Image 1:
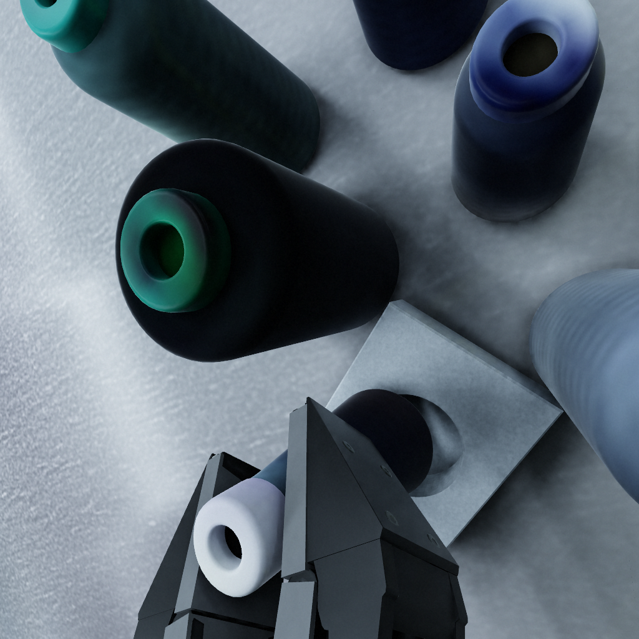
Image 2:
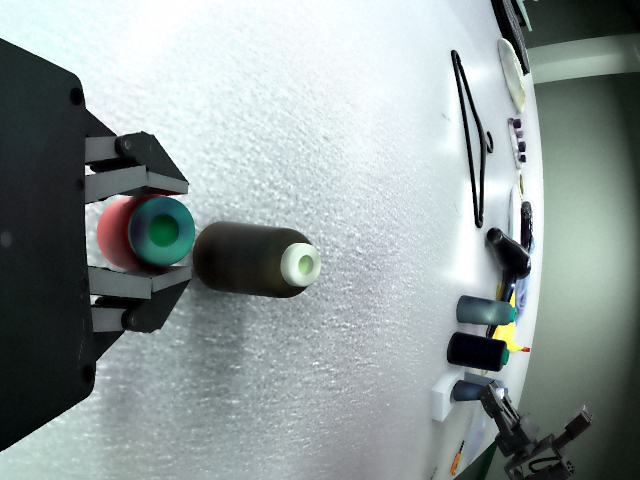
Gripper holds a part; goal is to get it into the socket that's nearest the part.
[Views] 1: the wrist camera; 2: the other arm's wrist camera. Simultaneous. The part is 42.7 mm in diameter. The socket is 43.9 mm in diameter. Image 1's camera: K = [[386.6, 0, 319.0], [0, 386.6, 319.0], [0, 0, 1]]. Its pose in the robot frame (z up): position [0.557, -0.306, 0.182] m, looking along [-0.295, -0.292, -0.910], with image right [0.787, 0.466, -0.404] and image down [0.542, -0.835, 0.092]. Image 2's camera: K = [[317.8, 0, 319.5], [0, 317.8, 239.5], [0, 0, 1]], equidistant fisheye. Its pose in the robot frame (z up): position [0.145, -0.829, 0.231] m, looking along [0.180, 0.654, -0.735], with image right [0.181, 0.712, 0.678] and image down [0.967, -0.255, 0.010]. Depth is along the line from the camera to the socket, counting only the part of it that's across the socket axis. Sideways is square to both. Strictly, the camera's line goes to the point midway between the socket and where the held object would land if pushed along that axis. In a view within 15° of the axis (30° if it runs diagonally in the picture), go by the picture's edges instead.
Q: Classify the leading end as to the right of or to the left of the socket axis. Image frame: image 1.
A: left

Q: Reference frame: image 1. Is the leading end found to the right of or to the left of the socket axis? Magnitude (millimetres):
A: 9.8 mm left
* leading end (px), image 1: (381, 440)
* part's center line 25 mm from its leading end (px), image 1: (356, 458)
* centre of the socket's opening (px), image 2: (454, 392)
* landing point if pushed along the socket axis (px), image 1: (385, 434)
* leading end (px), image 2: (457, 390)
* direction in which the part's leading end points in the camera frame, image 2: [-0.67, 0.15, 0.72]
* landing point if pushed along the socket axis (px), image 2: (454, 389)
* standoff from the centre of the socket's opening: 7.1 mm

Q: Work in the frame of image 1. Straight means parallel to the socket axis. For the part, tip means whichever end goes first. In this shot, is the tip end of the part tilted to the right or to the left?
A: It's tilted to the right.

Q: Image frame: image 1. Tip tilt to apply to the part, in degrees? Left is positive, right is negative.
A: +8°
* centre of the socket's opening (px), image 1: (407, 445)
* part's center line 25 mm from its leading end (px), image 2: (469, 391)

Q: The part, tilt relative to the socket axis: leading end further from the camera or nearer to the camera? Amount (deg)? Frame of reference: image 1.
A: 3° further

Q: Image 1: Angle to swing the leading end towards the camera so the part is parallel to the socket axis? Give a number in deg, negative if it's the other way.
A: 3
